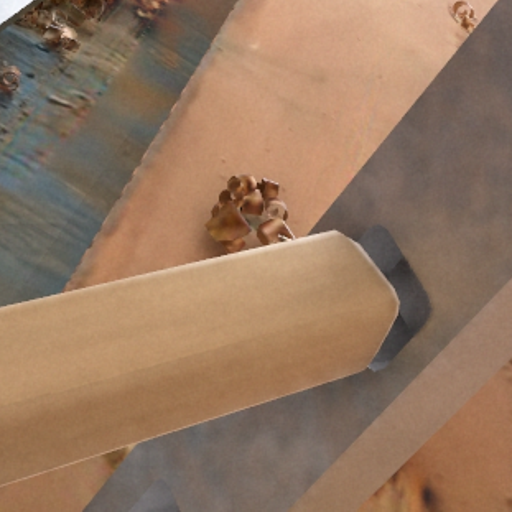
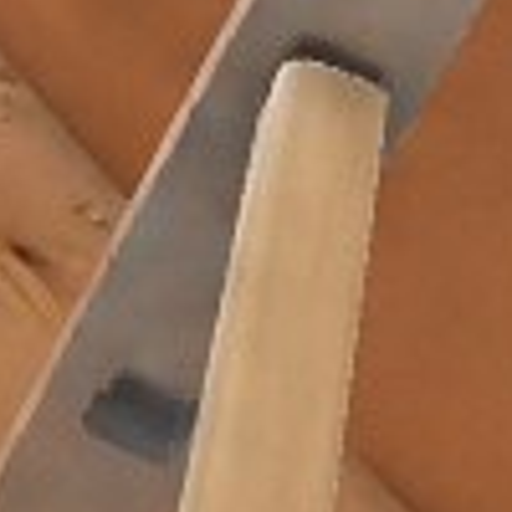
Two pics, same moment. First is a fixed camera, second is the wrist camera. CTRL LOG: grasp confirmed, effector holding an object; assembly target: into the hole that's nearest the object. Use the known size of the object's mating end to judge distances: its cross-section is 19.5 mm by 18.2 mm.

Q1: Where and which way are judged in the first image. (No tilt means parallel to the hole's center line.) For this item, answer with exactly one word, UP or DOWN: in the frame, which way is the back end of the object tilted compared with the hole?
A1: DOWN
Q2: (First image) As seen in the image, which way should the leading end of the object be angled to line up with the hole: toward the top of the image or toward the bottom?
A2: bottom
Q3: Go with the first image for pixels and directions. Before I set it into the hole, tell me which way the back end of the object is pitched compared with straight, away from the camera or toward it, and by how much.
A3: Away from the camera by 8°
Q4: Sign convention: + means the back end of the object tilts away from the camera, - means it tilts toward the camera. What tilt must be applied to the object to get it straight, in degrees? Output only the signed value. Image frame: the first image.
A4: -8
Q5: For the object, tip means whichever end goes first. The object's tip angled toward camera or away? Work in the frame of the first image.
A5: toward
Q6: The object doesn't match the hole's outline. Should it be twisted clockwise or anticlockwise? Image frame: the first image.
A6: clockwise
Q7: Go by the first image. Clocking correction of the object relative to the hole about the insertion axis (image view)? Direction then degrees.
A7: CW 6 deg
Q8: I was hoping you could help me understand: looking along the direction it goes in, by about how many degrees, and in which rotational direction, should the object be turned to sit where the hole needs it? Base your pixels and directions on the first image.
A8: 6° clockwise
